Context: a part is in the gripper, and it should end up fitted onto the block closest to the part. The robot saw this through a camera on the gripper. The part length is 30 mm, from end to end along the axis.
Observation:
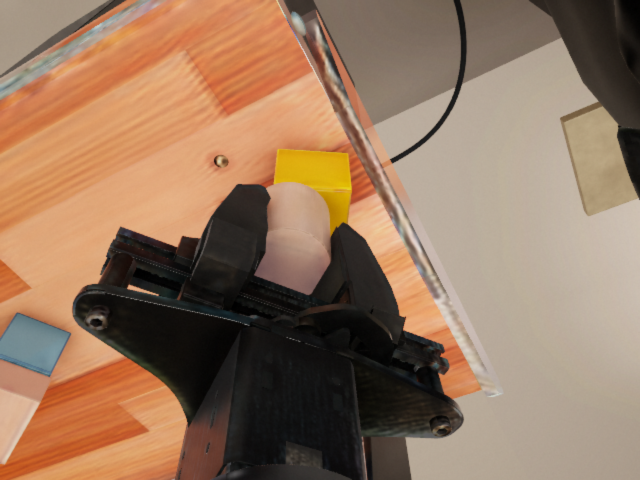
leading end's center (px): [289, 216]
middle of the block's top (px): [310, 218]
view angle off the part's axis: 32°
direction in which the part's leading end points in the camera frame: [-0.01, -0.57, 0.82]
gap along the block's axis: 0.007 m
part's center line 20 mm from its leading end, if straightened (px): [287, 249]
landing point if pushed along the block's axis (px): [290, 205]
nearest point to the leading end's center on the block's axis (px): [310, 229]

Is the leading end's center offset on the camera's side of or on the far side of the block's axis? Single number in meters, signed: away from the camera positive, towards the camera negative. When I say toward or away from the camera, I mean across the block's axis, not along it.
-0.005

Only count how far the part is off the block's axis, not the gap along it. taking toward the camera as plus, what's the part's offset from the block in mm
+5 mm

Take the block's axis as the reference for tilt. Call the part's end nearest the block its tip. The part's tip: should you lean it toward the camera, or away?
toward

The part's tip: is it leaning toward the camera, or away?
away

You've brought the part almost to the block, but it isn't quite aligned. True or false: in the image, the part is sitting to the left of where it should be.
True

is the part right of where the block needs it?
no
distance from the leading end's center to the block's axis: 0.009 m
